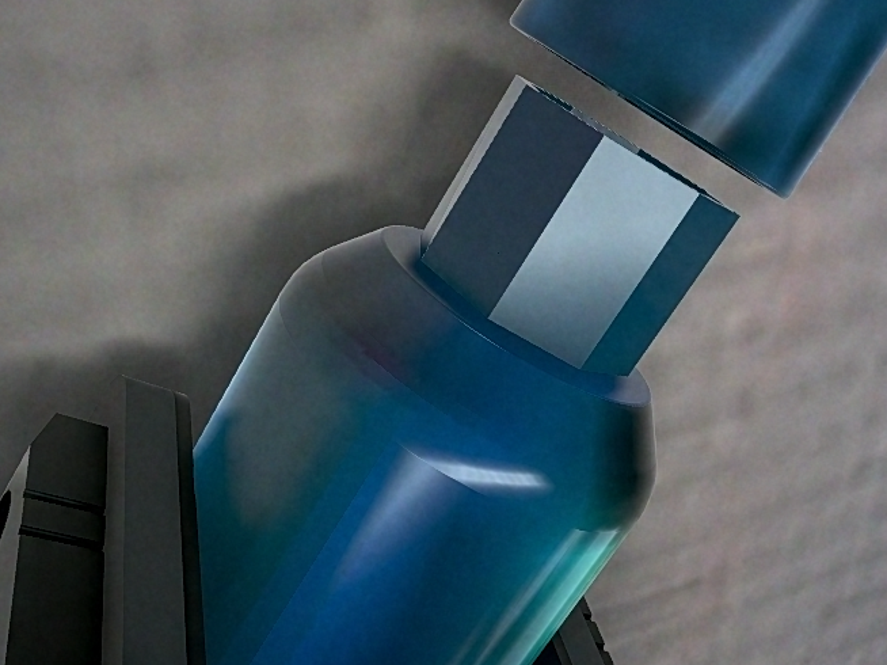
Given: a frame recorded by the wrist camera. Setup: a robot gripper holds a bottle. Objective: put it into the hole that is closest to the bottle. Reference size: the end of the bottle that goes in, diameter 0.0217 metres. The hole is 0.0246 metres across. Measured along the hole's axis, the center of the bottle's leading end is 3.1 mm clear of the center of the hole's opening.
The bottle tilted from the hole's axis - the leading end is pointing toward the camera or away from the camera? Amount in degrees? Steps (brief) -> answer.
If it were straight, the bottle would be seen about 92° from end-on
It's seen about 91° from end-on
Its tail end leans 92 - 91 = 1° toward the camera, so its leading end points away from the camera
Final answer: Away, 1 deg
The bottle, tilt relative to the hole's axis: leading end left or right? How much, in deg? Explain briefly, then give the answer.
Leading end at (625, 142)
50 mm back along its center line: (352, 569)
If it were straight, that would be at (345, 564)
The difference has a component of 8.7 px right
At about 9.8 px/mm, that's 8.7 / 9.8 = 0.9 mm
Its tail end leans asin(0.9 / 50) = 1° that way, so its leading end points left
Final answer: Left, 1 deg
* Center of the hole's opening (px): (646, 111)
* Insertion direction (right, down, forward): [0.52, -0.81, -0.29]
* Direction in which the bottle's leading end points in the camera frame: [0.50, -0.82, -0.28]
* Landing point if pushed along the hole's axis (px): (646, 111)
